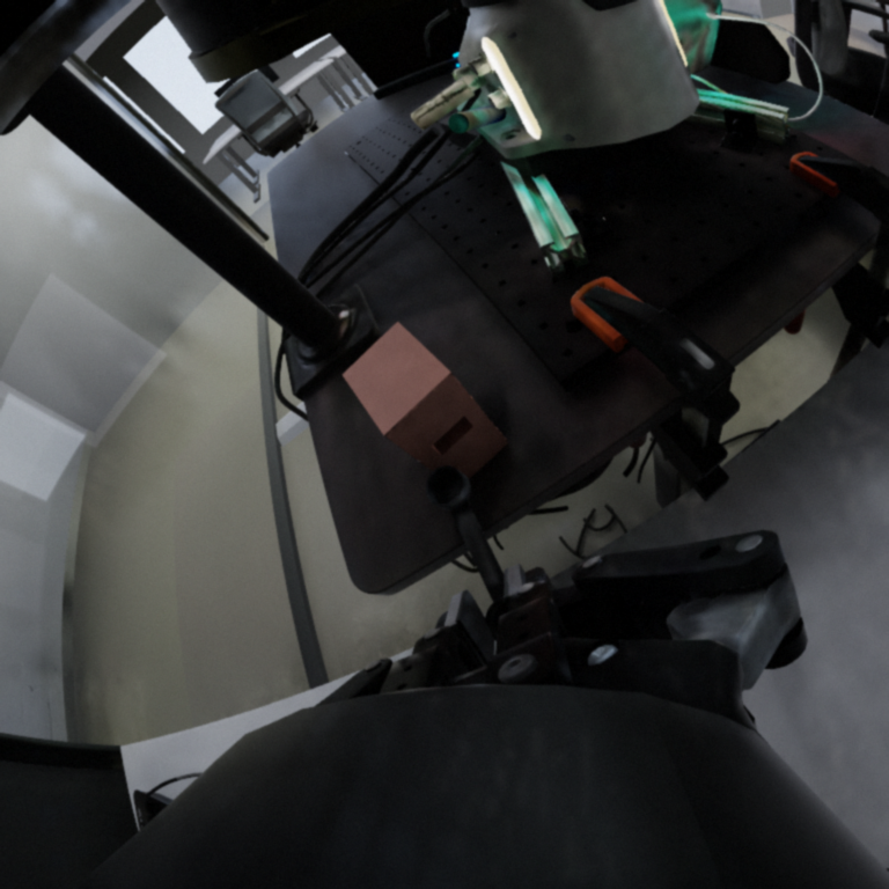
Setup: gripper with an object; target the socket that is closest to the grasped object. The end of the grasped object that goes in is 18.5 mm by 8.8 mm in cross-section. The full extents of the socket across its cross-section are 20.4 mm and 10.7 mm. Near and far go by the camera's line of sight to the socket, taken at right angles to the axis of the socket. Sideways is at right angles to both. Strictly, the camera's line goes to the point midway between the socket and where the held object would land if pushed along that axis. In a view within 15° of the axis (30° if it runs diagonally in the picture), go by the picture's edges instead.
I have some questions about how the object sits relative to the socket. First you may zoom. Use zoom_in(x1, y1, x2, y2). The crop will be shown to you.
zoom_in(330, 380, 560, 610)
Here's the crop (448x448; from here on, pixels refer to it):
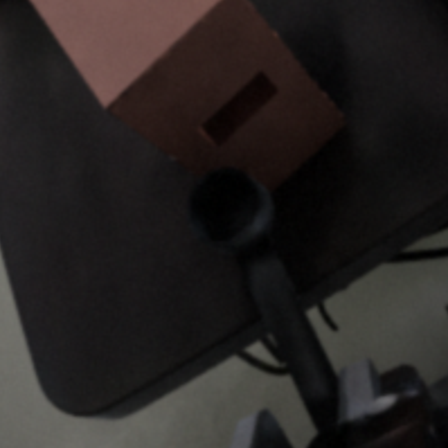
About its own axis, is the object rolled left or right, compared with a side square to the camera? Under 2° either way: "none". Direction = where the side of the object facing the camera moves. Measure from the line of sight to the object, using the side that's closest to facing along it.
Left
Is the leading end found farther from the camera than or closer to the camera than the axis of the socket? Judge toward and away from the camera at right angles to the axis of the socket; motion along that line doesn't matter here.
Farther
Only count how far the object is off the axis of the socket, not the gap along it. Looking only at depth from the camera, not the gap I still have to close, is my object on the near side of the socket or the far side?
It's on the far side.
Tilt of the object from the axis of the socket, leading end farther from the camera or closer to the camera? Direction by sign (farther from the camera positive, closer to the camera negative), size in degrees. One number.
-4
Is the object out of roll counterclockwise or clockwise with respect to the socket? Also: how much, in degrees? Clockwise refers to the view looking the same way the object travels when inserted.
2° counterclockwise
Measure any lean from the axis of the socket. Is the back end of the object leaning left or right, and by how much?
Left, 11°
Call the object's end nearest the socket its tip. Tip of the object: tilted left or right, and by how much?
Right by 11°
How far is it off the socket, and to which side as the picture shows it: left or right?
14.8 mm to the left
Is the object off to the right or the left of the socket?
It's off to the left.
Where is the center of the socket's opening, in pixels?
(239, 110)
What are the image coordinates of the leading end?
(214, 179)
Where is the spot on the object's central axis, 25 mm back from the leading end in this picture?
(257, 267)
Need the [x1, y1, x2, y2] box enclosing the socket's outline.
[196, 70, 279, 147]
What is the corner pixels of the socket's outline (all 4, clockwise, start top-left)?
(196, 130), (261, 70), (279, 90), (218, 147)
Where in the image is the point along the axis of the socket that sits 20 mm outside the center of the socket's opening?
(285, 164)
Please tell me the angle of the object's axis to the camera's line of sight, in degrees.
60
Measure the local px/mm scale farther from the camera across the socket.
2.6
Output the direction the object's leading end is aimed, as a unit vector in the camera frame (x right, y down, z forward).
[-0.38, -0.75, 0.54]
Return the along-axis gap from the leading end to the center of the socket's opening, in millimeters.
8.0
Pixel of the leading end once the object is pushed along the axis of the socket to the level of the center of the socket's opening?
(197, 157)
